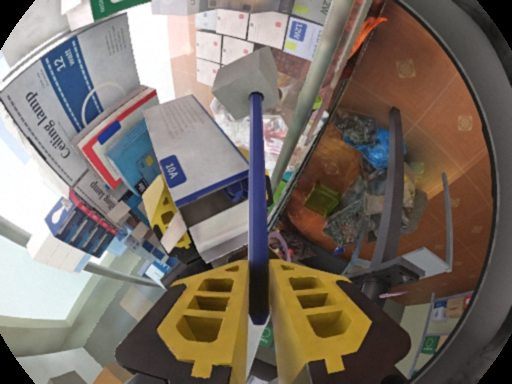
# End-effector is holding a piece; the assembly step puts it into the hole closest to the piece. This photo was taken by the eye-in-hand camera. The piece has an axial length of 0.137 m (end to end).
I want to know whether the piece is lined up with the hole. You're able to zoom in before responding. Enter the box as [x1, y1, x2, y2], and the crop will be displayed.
[190, 50, 290, 150]
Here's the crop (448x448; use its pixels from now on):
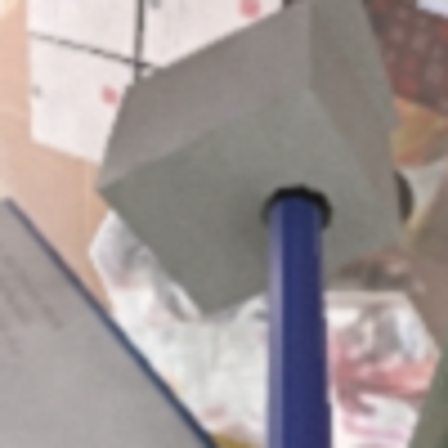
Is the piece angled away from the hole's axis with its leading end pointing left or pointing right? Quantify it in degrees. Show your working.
Leading end at x=295, y=215
30 mm back along its center line: x=297, y=362
If it were straight, that would be at x=293, y=346
The difference has a component of 4.9 px right
At about 7.4 px/mm, that's 4.9 / 7.4 = 0.7 mm
Its rear end leans asin(0.7 / 30) = 1° that way, so its leading end points left
Answer: 1 degree left
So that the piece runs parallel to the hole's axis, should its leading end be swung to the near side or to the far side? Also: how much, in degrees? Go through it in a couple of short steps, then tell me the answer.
Leading end at x=295, y=215
30 mm back along its center line: x=297, y=362
If it were straight, that would be at x=293, y=346
The difference has a component of 17.2 px to the far side
At about 5.14 px/mm, that's 17.2 / 5.14 = 3.3 mm
Its rear end leans asin(3.3 / 30) = 6° that way, so its leading end points to the near side
Answer: 6 degrees to the far side
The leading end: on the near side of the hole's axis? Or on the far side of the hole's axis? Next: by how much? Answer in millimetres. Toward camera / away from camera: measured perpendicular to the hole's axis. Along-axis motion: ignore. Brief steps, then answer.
Leading end at x=295, y=215, hole at x=296, y=213
Gap along the axis ≈ 0.8 mm
Pushed straight in, it lands at x=295, y=212
Its miss has a component of 1.4 px to the near side
Scale that way ≈ 4.98 px/mm
Offset = 1.4 / 4.98 = 0.3 mm
Answer: 0.3 mm to the near side
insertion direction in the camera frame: [0.01, -0.89, 0.46]
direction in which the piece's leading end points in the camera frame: [-0.01, -0.94, 0.35]
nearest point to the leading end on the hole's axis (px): x=296, y=216
